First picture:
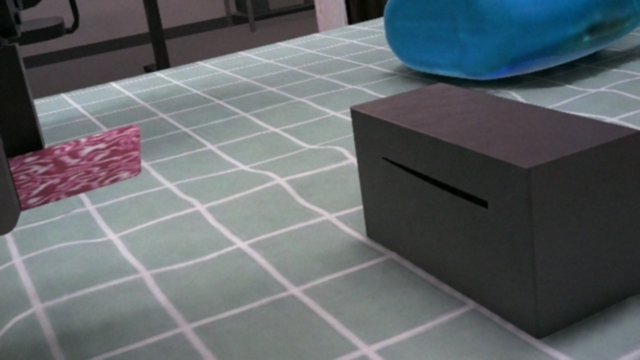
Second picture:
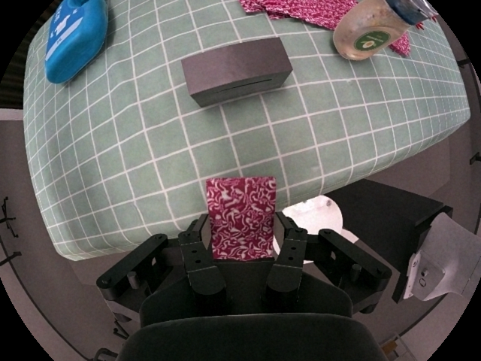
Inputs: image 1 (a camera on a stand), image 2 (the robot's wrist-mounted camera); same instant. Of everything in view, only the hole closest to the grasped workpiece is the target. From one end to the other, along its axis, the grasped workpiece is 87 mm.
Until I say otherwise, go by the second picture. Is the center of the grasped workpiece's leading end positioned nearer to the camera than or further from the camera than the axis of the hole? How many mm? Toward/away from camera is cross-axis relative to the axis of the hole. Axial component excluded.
28 mm nearer
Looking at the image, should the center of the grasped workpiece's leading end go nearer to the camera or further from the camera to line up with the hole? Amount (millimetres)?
28 mm further
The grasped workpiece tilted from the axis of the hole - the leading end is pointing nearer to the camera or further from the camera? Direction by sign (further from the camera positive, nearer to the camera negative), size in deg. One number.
-4
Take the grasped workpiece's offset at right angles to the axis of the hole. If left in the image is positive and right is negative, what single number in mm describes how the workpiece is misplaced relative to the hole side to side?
+23 mm
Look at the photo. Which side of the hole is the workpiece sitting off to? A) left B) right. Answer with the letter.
A
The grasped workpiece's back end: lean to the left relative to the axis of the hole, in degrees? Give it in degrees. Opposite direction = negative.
14
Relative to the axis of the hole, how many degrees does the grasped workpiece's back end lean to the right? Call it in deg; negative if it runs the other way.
-14
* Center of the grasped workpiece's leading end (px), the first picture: [140, 146]
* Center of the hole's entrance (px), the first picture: [429, 180]
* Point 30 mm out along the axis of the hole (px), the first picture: [345, 207]
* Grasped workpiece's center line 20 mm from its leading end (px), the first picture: [71, 165]
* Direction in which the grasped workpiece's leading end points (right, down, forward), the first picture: [0.95, -0.28, 0.13]
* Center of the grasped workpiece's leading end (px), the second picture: [241, 177]
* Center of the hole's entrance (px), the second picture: [242, 85]
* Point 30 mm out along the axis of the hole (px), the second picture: [251, 114]
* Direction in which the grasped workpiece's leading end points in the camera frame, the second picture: [-0.03, -0.97, -0.25]
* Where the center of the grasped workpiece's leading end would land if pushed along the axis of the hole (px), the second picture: [213, 82]
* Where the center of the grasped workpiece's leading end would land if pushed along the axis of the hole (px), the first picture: [379, 84]
